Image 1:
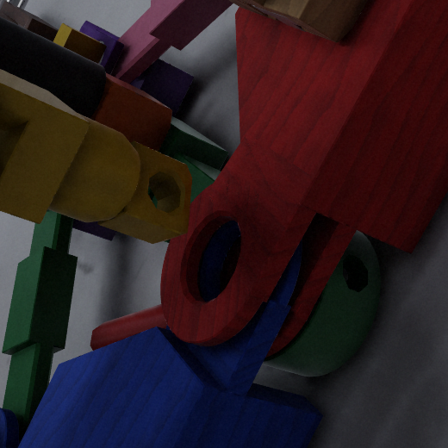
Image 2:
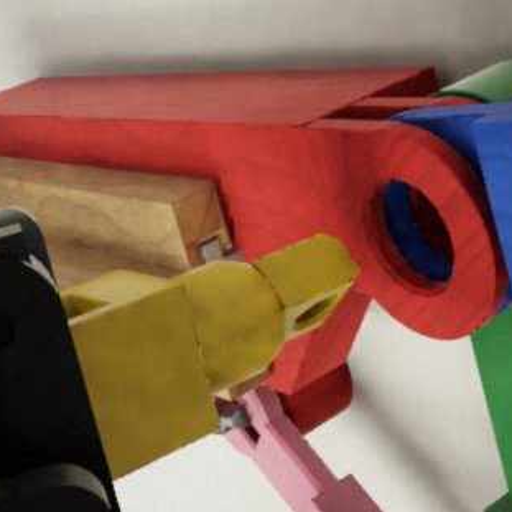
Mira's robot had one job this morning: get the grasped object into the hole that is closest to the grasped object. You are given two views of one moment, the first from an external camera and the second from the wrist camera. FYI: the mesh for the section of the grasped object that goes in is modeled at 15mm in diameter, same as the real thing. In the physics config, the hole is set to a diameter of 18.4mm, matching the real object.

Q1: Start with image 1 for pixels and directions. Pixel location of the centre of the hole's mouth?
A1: [209, 256]
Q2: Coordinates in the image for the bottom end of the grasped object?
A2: [181, 208]
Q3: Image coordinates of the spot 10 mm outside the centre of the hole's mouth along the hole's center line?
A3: [170, 242]
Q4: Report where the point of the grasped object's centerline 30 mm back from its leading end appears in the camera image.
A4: [51, 156]
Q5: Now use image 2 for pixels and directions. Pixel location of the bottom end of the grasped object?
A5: [337, 273]
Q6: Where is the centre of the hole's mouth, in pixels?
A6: [406, 237]
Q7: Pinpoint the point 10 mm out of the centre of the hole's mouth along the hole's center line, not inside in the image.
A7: [359, 263]
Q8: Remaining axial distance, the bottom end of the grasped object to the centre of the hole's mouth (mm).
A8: 9.8 mm
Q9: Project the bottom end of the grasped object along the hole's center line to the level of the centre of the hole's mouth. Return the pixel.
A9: [382, 249]
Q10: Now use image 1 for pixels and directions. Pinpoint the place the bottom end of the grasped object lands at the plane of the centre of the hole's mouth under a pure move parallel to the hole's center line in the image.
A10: [219, 223]
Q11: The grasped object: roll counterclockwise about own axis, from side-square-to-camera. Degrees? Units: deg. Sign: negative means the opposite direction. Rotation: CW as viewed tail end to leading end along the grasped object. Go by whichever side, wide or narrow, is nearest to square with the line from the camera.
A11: 28
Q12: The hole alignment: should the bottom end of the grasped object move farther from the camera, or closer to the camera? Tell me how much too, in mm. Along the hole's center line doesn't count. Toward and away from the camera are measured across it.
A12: Closer, 1.1 mm
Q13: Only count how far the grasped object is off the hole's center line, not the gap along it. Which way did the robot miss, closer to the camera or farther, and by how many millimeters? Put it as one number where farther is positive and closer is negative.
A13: +1.1 mm
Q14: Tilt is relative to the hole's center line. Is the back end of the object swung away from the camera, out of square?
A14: No
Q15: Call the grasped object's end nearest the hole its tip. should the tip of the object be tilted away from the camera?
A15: no
